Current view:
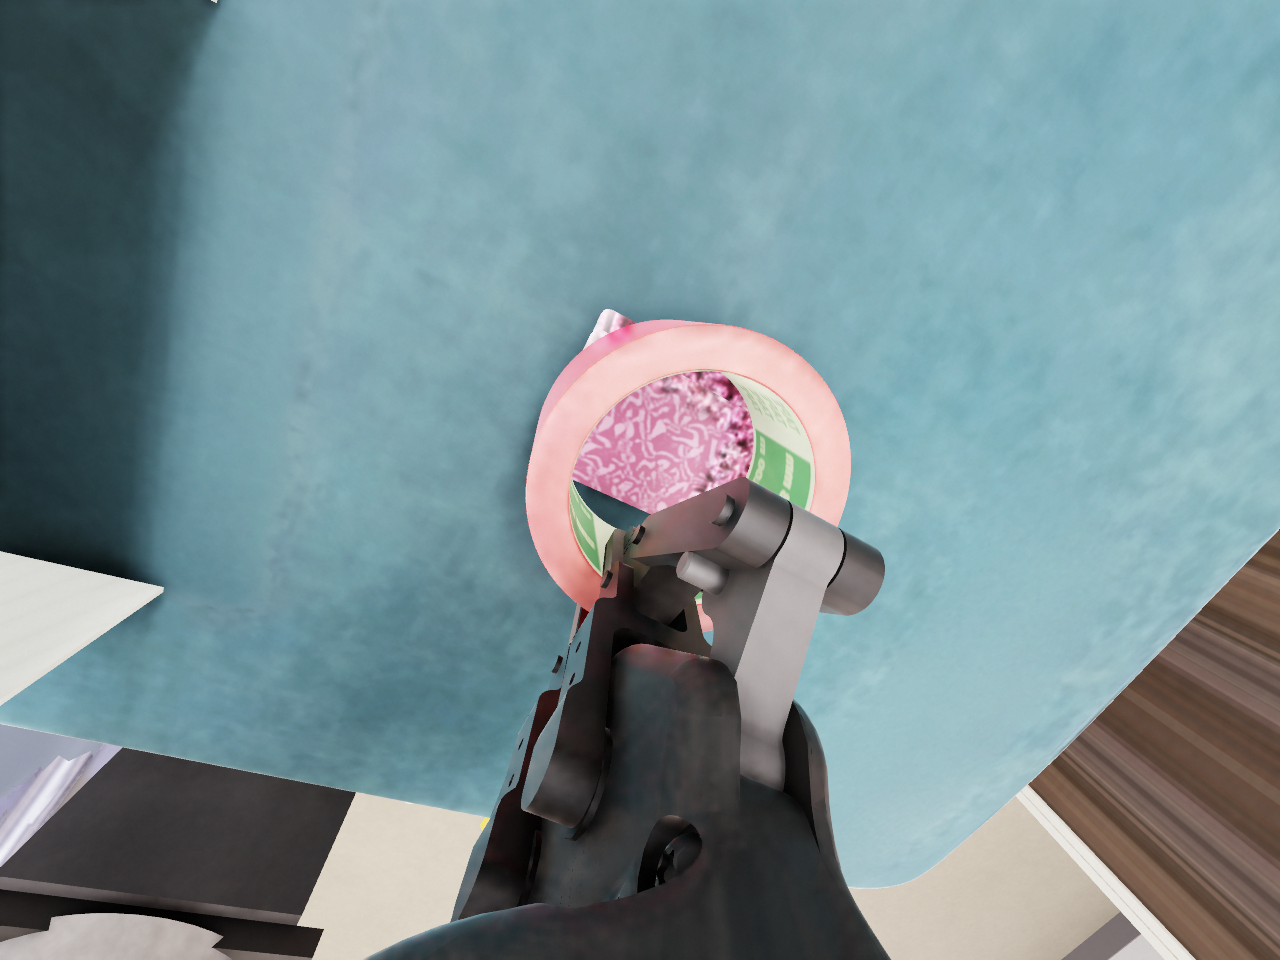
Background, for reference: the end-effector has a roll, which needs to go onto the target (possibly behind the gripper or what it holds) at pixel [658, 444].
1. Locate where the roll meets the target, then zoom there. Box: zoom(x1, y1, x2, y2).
zoom(470, 230, 880, 640)
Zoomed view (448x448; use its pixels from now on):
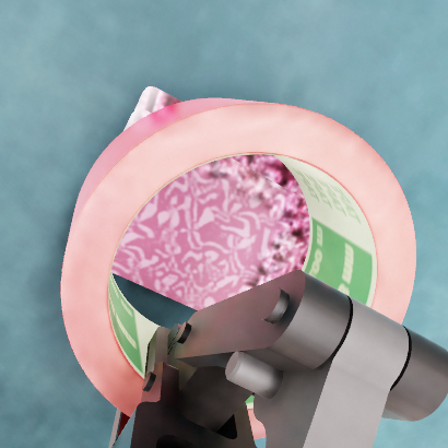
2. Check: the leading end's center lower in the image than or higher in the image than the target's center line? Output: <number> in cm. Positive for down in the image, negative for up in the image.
0.24
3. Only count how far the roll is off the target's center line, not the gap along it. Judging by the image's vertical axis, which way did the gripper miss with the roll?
Down
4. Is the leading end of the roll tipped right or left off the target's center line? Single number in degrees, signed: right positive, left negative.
-1
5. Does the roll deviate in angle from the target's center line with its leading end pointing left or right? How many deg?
left, 1°
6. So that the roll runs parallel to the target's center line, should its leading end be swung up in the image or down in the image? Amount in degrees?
0°
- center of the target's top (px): (205, 234)
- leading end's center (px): (211, 242)
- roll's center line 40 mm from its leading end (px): (239, 283)
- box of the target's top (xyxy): [63, 102, 339, 340]
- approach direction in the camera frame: [-0.14, -0.35, 0.92]
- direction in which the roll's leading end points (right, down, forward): [-0.16, -0.35, 0.92]
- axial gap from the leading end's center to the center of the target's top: 0.32 cm
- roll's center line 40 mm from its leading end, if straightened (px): (237, 283)
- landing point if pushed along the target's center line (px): (209, 240)
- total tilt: 1°
